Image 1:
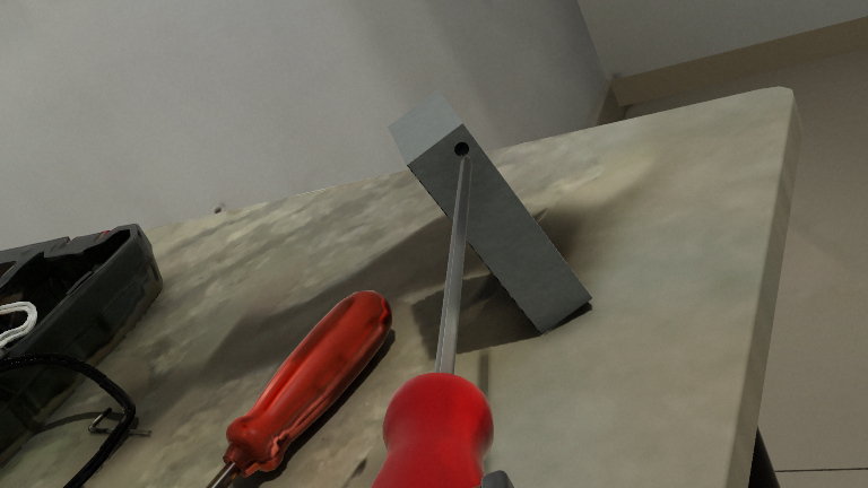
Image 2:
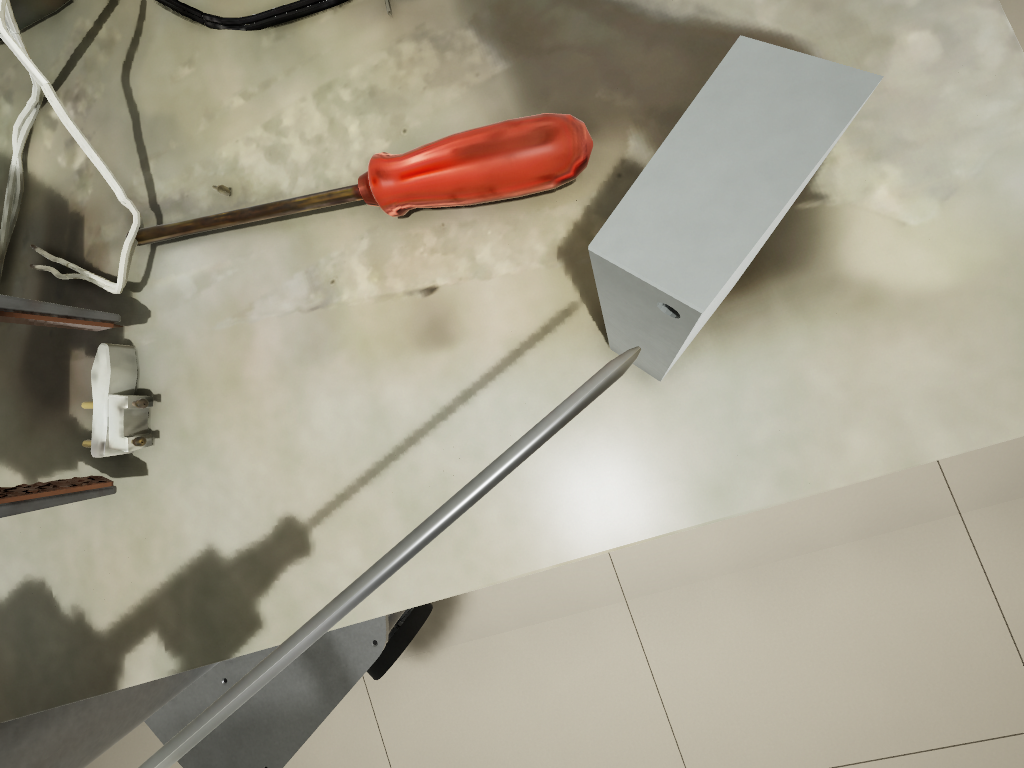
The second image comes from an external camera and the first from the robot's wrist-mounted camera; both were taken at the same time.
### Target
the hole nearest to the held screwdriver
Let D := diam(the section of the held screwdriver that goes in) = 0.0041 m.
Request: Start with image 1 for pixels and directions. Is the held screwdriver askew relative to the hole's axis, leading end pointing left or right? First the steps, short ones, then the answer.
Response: Leading end at (467, 157)
50 mm back along its center line: (461, 207)
If it were straight, that would be at (502, 208)
The difference has a component of 39.4 px left
At about 3.22 px/mm, that's 39.4 / 3.22 = 12.2 mm
Its rear end leans asin(12.2 / 50) = 14° that way, so its leading end points right
So: Right

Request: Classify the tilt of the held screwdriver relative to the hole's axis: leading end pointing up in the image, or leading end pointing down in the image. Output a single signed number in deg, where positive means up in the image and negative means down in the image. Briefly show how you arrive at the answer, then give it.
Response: Leading end at (467, 157)
50 mm back along its center line: (461, 207)
If it were straight, that would be at (502, 208)
The difference has a component of 2.3 px up in the image
At about 3.07 px/mm, that's 2.3 / 3.07 = 0.7 mm
Its rear end leans asin(0.7 / 50) = 1° that way, so its leading end points down in the image
So: -1
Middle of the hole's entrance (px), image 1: (461, 149)
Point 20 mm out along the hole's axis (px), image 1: (474, 167)
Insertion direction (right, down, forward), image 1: [-0.18, -0.39, 0.90]
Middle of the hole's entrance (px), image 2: (668, 310)
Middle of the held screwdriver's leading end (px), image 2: (639, 348)
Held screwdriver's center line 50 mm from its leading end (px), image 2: (453, 508)
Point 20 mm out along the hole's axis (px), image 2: (608, 390)
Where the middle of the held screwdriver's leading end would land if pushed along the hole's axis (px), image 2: (668, 310)
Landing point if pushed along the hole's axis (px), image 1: (461, 149)
